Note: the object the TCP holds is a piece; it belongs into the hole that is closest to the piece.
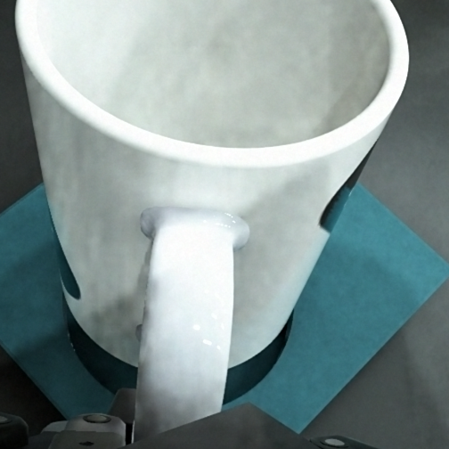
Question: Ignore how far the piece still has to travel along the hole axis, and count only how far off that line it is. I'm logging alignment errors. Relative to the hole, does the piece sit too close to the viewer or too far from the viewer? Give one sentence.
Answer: It sits too far from the viewer.
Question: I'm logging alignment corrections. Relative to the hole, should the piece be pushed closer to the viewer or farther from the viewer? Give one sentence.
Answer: It should be pushed closer to the viewer.
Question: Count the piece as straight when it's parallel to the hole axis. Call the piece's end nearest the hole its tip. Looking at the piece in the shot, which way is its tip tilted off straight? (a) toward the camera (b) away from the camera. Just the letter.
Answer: a
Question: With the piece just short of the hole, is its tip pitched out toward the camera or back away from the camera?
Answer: Out toward the camera
